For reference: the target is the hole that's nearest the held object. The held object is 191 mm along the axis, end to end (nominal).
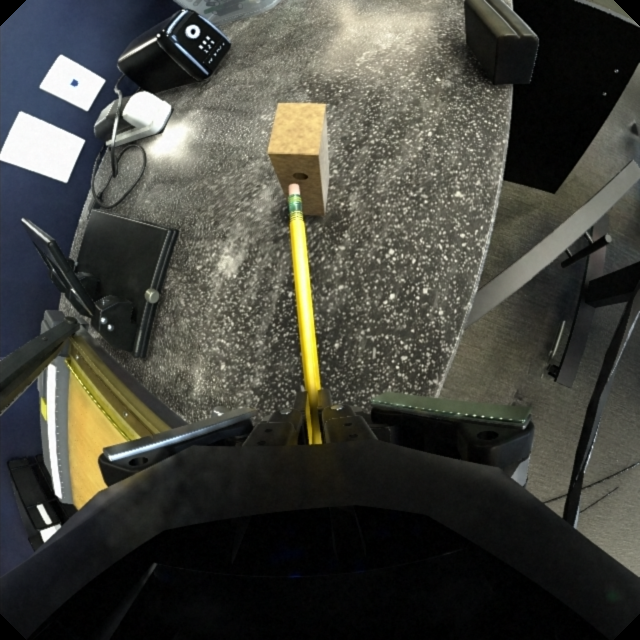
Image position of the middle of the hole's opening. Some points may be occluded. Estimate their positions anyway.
[300, 176]
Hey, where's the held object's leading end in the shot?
[293, 185]
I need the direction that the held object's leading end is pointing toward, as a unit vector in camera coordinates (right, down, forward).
[-0.10, -0.99, 0.07]
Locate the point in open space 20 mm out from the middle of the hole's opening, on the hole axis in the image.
[295, 207]
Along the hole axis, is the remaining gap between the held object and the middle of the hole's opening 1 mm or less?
no
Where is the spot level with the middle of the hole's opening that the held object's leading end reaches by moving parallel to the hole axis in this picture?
[294, 177]
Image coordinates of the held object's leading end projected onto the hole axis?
[299, 184]
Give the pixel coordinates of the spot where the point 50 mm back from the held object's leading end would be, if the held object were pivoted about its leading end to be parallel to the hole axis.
[282, 268]
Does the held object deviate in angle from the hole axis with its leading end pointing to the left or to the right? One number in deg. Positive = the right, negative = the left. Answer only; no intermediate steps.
-11
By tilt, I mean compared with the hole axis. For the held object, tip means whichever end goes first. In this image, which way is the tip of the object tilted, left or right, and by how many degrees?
Left, 11 degrees
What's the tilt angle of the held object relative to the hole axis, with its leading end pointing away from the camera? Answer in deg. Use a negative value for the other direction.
5
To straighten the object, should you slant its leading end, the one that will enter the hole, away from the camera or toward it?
toward
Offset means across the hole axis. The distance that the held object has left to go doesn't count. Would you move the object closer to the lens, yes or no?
Yes
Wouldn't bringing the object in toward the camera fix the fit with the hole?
Yes
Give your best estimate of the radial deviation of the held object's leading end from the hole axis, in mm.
4 mm
